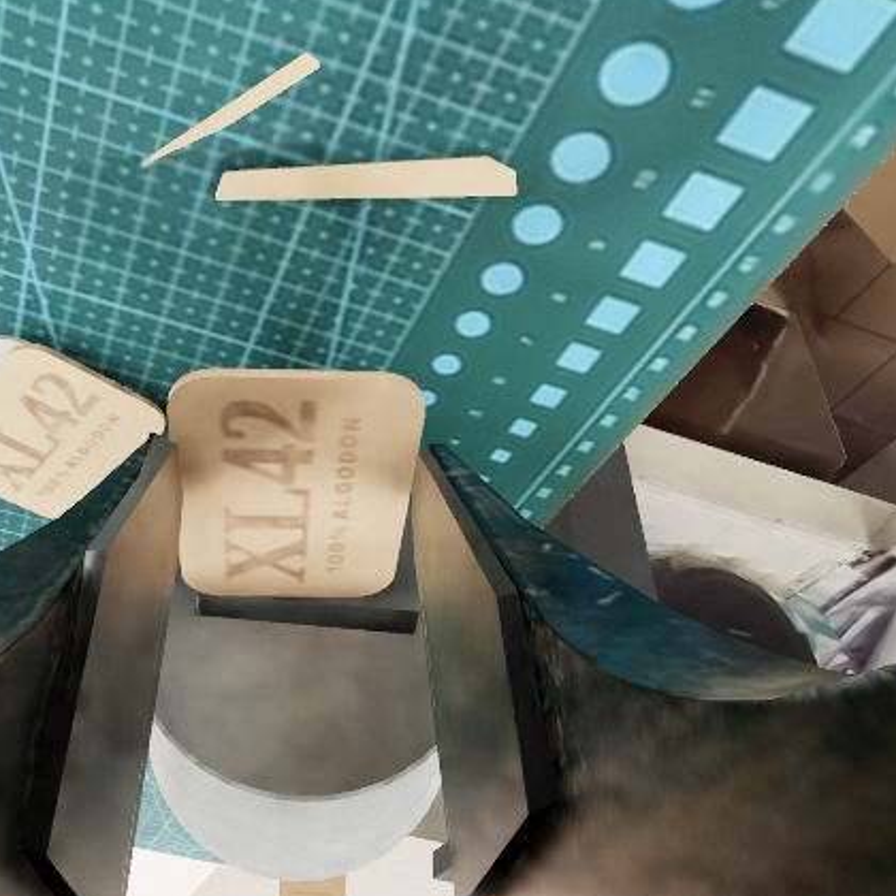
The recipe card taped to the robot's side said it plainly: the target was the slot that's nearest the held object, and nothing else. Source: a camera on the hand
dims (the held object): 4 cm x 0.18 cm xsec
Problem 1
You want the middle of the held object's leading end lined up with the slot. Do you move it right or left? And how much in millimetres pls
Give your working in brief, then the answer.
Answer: Leading end at x=287, y=592, slot at x=307, y=613
Gap along the axis ≈ 1.3 mm
Pushed straight in, it lands at x=287, y=595
Its miss has a component of 21.1 px left
Scale that way ≈ 5.16 px/mm
Offset = 21.1 / 5.16 = 4.1 mm
Final answer: right, 4.1 mm
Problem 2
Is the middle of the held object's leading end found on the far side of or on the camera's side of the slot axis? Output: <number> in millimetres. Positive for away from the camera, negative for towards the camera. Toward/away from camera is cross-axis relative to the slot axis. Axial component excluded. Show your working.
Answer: Leading end at x=287, y=592, slot at x=307, y=613
Gap along the axis ≈ 1.3 mm
Pushed straight in, it lands at x=287, y=595
Its miss has a component of 16.3 px away from the camera
Scale that way ≈ 4.65 px/mm
Offset = 16.3 / 4.65 = 3.5 mm
Final answer: 3.5
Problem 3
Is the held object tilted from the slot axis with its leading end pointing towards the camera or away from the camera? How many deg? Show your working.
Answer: If it were straight, the held object would be seen about 31° from end-on
It's seen about 32° from end-on
Its tail end leans 32 - 31 = 1° away from the camera, so its leading end points towards the camera
Final answer: towards, 1 deg
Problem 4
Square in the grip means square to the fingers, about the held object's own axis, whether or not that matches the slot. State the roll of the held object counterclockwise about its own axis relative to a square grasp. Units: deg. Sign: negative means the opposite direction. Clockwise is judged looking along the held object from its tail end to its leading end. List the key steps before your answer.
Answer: Across its leading end, its midline runs from x=200, y=591 to x=374, y=593
Square in the fingers, that would run from x=200, y=590 to x=374, y=594
So it's rolled about 1° counterclockwise
Final answer: 1
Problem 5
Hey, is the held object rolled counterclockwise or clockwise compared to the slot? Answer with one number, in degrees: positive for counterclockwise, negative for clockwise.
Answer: 5
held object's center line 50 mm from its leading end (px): x=296, y=415
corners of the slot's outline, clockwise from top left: x=198, y=591, x=419, y=611, x=419, y=635, x=193, y=615
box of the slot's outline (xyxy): [193, 591, 419, 635]
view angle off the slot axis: 29 deg
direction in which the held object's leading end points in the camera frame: [-0.06, 0.74, 0.67]
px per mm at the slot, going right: 5.2
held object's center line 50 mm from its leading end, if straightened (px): x=294, y=422
